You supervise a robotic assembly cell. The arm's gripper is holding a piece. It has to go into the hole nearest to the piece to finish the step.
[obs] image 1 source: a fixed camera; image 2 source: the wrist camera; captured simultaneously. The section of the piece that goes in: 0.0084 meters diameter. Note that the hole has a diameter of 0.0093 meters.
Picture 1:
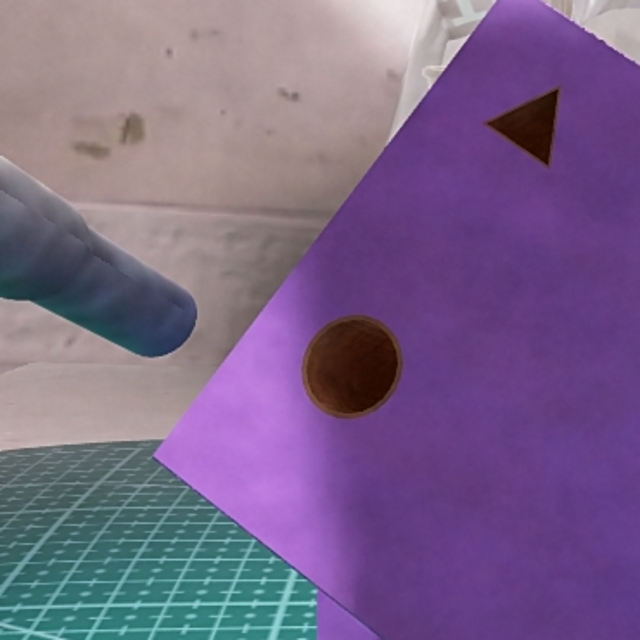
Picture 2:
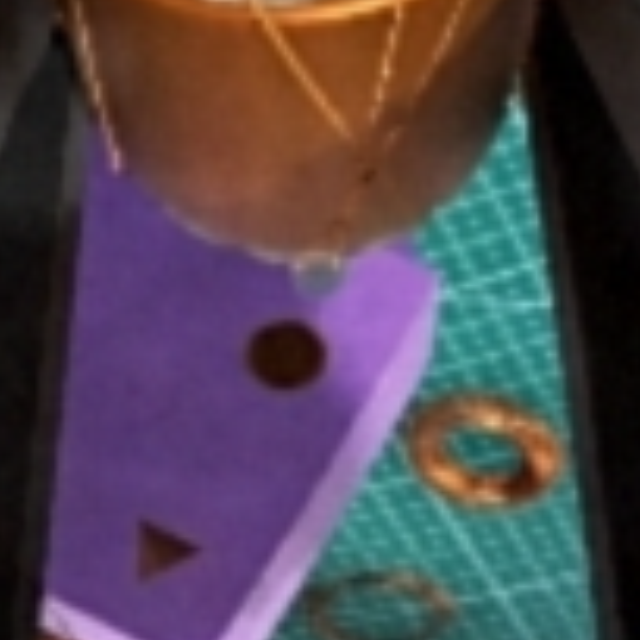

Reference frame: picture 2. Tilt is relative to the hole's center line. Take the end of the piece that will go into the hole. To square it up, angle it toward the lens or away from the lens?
Toward the lens

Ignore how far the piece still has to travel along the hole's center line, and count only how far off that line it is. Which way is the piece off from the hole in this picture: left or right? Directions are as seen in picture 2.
right

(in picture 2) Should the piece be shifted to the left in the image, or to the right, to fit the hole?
It should be shifted to the left.
